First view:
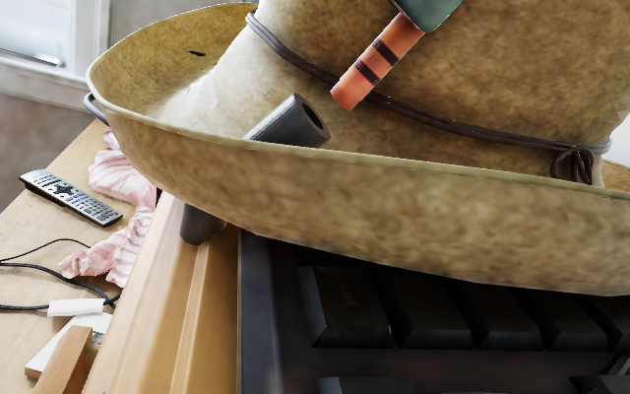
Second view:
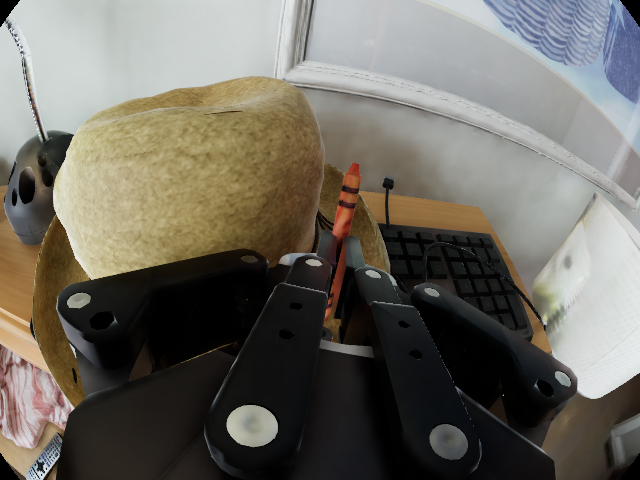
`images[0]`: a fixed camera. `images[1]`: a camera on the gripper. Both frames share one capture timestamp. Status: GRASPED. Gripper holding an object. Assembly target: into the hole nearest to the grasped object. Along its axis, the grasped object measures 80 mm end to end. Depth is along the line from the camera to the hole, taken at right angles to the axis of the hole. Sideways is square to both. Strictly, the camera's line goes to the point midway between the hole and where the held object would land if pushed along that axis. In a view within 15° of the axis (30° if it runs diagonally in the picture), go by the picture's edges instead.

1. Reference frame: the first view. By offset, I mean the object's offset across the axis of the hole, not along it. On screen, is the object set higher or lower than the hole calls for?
lower
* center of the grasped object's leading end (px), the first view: [339, 101]
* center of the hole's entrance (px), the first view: [312, 116]
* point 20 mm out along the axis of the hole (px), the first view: [371, 68]
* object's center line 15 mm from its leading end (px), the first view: [379, 58]
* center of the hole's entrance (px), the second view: [318, 332]
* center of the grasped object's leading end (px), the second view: [321, 318]
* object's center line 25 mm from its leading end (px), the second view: [330, 277]
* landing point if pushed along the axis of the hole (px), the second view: [318, 330]
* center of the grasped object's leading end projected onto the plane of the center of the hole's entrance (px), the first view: [316, 120]
